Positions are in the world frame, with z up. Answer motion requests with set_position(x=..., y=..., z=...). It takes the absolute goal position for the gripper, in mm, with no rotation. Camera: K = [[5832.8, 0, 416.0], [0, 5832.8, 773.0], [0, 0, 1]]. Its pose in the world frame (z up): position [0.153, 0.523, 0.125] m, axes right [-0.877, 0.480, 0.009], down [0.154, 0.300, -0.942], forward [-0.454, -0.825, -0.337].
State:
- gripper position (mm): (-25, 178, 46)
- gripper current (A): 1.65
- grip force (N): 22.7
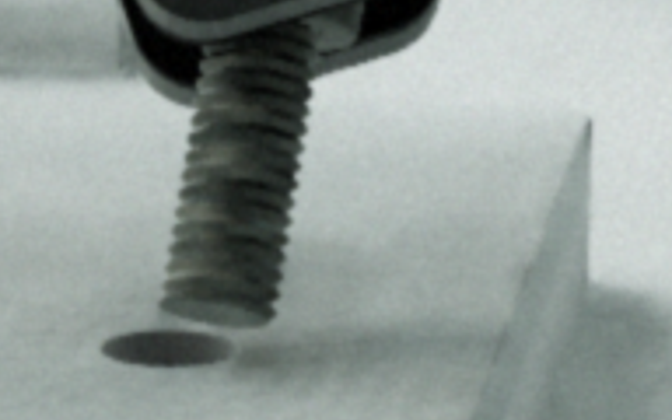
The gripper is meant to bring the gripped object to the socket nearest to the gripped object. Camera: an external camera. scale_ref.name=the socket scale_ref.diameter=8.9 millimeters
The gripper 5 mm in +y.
set_position(x=-25, y=183, z=46)
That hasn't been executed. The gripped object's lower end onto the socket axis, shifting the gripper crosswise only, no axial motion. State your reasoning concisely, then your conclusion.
Now at (-25, 178, 46)
Move by (2, -3, 0)
x: -25 + 2 = -23
y: 178 - 3 = 175
z: 46 + 0 = 46
Answer: set_position(x=-23, y=175, z=46)
